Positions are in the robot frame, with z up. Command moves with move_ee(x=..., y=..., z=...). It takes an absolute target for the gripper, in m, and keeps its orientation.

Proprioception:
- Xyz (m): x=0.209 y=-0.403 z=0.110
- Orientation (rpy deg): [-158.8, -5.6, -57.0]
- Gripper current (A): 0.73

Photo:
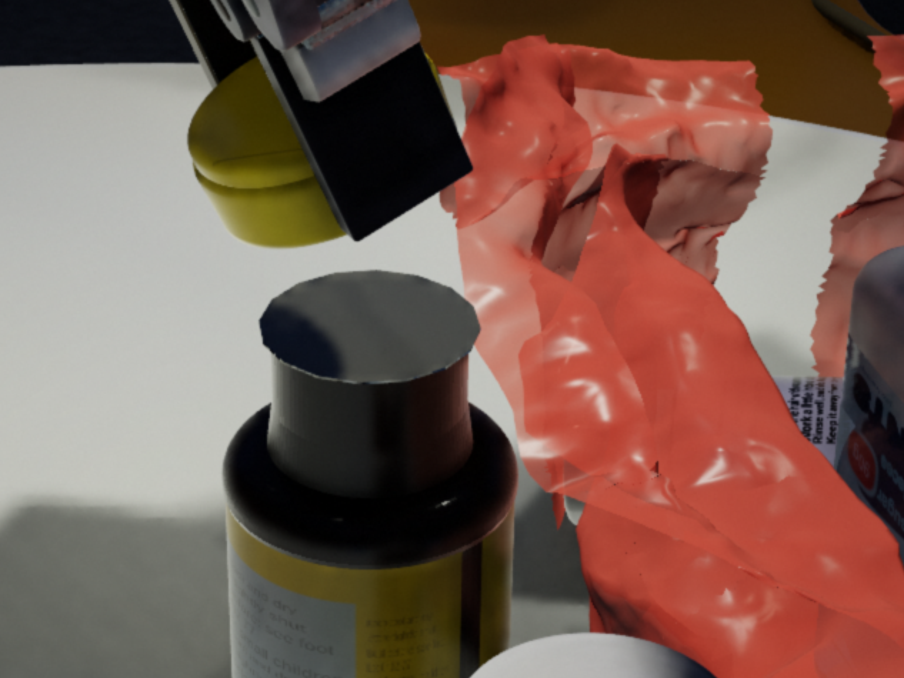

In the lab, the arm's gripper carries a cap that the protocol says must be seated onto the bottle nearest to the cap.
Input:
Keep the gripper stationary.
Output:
move_ee(x=0.209, y=-0.403, z=0.110)
